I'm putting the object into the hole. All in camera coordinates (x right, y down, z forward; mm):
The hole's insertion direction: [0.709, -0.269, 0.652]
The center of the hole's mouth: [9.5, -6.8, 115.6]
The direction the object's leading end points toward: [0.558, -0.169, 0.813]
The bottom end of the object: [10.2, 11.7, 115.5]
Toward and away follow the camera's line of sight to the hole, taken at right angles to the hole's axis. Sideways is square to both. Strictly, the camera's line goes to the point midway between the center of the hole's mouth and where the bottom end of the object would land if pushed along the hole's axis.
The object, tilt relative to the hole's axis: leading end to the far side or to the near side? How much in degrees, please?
far side, 14°
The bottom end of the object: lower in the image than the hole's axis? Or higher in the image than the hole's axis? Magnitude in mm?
lower, 17.2 mm
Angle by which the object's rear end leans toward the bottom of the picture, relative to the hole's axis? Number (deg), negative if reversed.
-1
